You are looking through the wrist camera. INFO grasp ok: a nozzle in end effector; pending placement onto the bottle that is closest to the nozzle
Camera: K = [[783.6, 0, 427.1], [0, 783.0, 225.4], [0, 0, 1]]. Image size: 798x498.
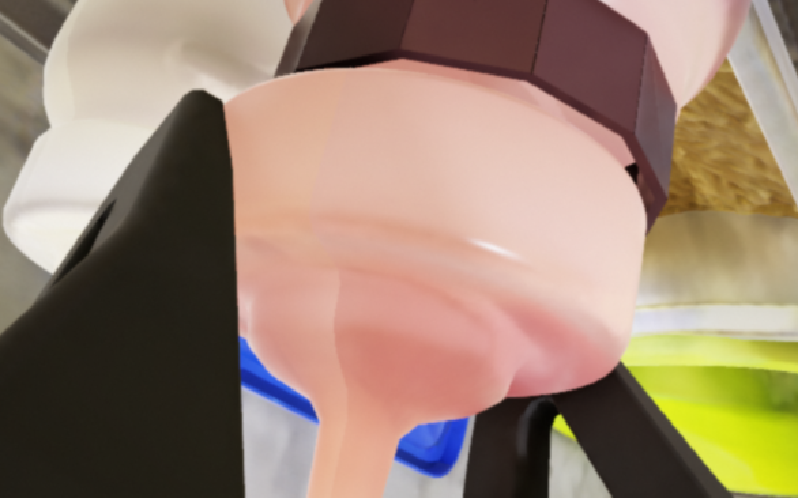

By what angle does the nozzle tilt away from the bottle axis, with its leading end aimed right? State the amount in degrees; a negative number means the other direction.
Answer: -1.1
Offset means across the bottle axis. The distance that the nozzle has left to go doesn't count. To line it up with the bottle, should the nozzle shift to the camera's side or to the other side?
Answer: the camera's side
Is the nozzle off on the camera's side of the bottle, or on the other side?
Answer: the other side
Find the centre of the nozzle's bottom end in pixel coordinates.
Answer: (416, 202)
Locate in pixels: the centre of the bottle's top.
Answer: (453, 187)
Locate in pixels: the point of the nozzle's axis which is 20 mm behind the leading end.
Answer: (381, 352)
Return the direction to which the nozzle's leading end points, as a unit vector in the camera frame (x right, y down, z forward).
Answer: [0.20, -0.88, 0.44]
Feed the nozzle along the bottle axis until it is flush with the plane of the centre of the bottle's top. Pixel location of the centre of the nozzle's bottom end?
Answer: (419, 191)
